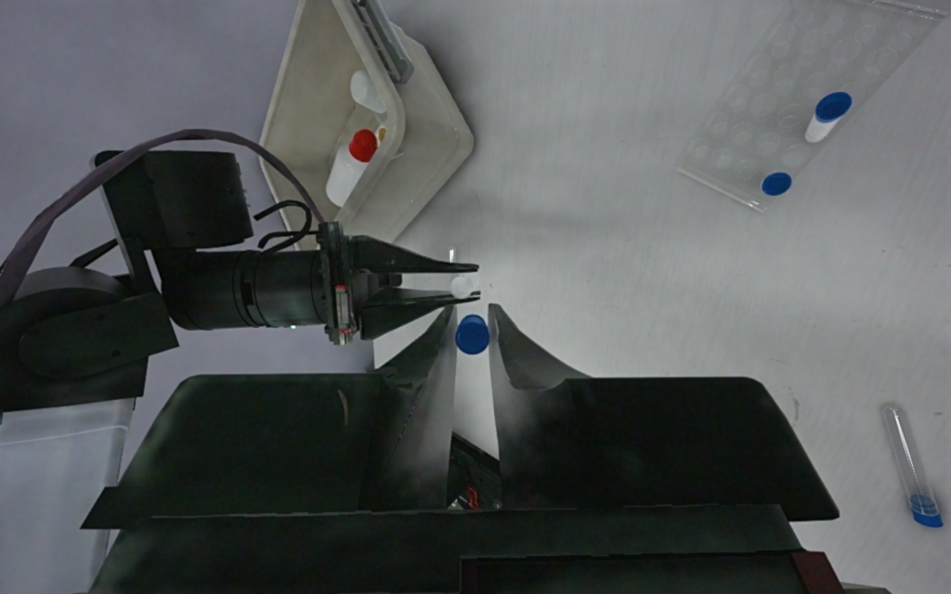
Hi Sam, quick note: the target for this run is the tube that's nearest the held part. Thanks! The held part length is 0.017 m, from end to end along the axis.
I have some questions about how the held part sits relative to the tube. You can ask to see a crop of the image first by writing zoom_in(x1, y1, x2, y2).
zoom_in(430, 250, 550, 370)
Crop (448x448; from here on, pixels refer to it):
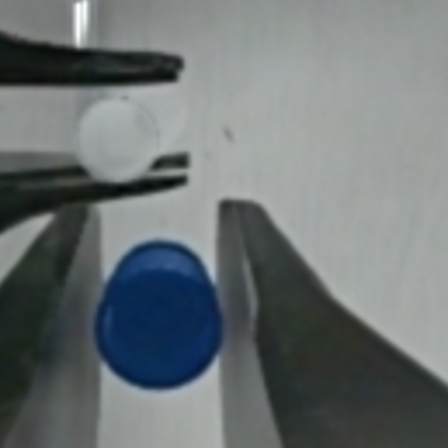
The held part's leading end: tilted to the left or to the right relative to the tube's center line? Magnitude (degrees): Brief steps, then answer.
Leading end at [161, 283]
10 mm back along its center line: [159, 310]
If it were straight, that would be at [153, 300]
The difference has a component of 6.4 px to the right
At about 9.53 px/mm, that's 6.4 / 9.53 = 0.7 mm
Its back end leans asin(0.7 / 10) = 4° that way, so its leading end points to the left
So: Left, 4 deg
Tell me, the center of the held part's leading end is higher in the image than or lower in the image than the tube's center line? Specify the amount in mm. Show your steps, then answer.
Leading end at [161, 283], tube at [116, 139]
Gap along the axis ≈ 35.3 mm
Pushed straight in, it lands at [181, 236]
Its miss has a component of 96.0 px toward the bottom of the picture
Scale that way ≈ 7.02 px/mm
Offset = 96.0 / 7.02 = 13.7 mm
So: Lower, 13.7 mm
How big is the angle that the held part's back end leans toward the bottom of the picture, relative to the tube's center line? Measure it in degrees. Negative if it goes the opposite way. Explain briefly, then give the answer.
Leading end at [161, 283]
10 mm back along its center line: [159, 310]
If it were straight, that would be at [153, 300]
The difference has a component of 9.3 px toward the bottom of the picture
At about 9.34 px/mm, that's 9.3 / 9.34 = 1.0 mm
Its back end leans asin(1.0 / 10) = 6° that way, so its leading end points toward the top of the picture
So: 6
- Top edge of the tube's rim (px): [116, 99]
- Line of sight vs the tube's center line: 8 deg
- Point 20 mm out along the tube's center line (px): [97, 151]
